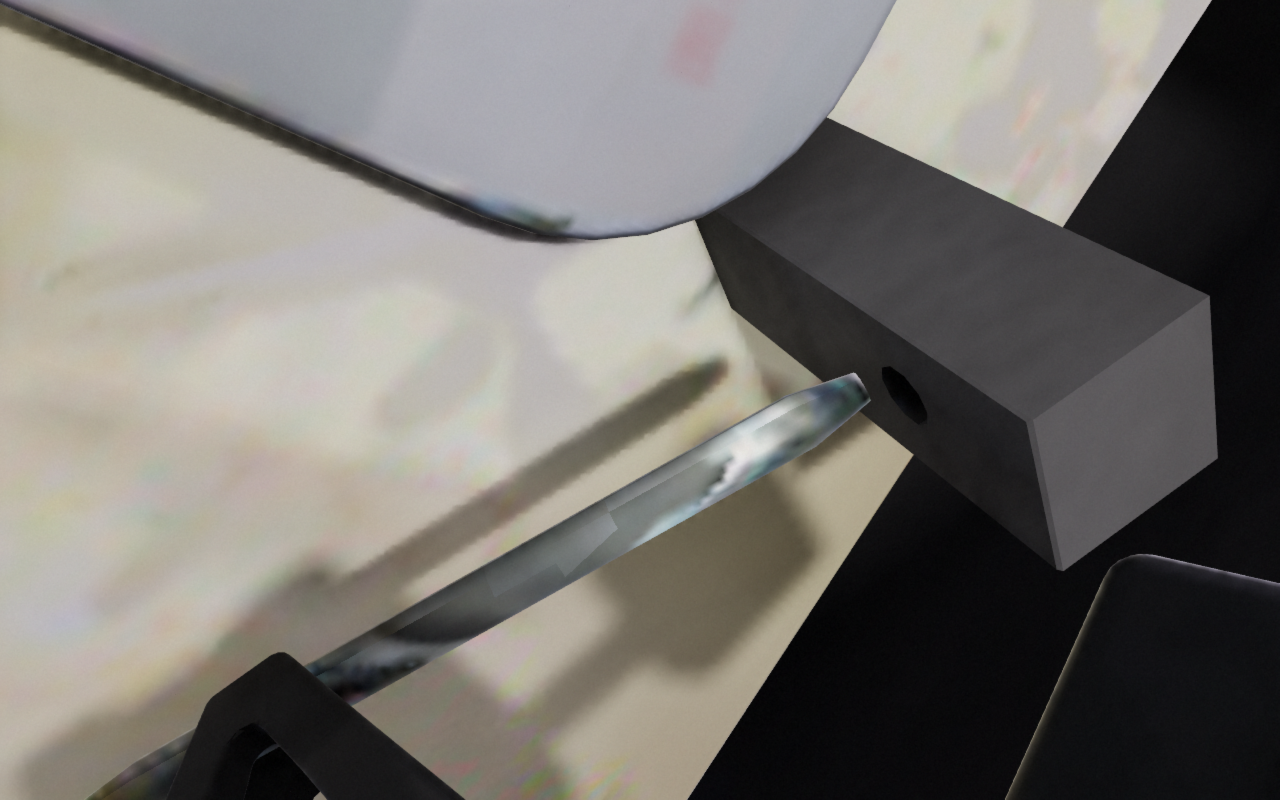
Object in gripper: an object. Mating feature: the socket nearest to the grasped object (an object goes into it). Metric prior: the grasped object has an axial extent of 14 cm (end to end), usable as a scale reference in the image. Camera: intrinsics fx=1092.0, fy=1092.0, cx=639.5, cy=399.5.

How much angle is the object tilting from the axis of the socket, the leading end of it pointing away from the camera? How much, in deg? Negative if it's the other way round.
-10.0
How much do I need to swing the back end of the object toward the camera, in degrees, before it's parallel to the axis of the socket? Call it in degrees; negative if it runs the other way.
10.0
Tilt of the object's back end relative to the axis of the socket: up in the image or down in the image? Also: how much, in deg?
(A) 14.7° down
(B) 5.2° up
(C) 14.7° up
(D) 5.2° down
B
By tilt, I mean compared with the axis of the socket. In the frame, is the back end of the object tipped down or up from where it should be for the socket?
up
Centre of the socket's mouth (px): [904, 395]
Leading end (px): [862, 386]
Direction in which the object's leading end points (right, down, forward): [0.87, -0.49, -0.05]
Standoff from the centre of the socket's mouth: 4.9 mm
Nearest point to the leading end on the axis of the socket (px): [878, 412]
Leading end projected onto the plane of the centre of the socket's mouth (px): [887, 369]
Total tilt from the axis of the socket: 11.3°
